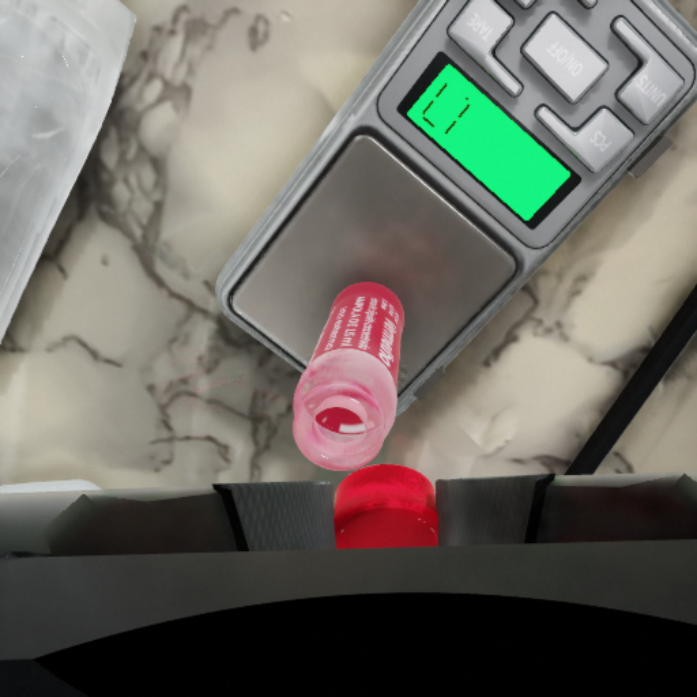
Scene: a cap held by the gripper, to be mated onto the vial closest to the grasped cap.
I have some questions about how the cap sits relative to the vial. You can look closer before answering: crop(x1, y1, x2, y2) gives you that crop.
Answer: crop(210, 280, 560, 630)
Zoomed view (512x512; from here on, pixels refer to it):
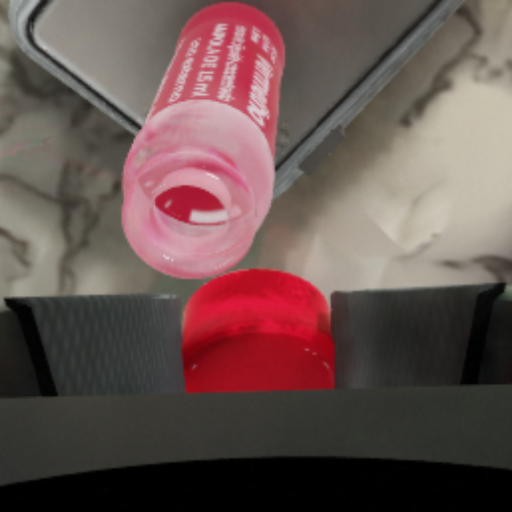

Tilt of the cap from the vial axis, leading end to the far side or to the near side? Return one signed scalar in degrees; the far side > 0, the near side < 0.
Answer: -15

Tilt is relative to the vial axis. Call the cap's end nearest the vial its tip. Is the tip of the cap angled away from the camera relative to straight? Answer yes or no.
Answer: no

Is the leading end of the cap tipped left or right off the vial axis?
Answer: left

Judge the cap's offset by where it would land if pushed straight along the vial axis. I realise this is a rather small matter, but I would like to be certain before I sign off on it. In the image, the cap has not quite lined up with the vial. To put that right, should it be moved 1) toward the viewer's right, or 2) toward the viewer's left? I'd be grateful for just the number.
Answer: 2

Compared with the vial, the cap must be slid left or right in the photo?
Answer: Left

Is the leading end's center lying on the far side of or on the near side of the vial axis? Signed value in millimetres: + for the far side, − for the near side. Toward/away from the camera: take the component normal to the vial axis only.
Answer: 5.7

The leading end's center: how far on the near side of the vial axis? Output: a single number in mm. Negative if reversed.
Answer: -5.7
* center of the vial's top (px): (187, 224)
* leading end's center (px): (256, 316)
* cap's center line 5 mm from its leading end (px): (258, 354)
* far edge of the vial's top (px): (178, 281)
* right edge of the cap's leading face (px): (329, 322)
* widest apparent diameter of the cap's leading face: 147 px
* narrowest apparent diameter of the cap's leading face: 95 px
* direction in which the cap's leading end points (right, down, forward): [0.01, -0.61, 0.79]
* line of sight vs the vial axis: 30°
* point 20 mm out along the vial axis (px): (160, 328)
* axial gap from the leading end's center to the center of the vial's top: 7.2 mm
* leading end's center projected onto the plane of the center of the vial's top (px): (260, 280)
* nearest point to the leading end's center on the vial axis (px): (178, 257)
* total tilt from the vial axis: 17°
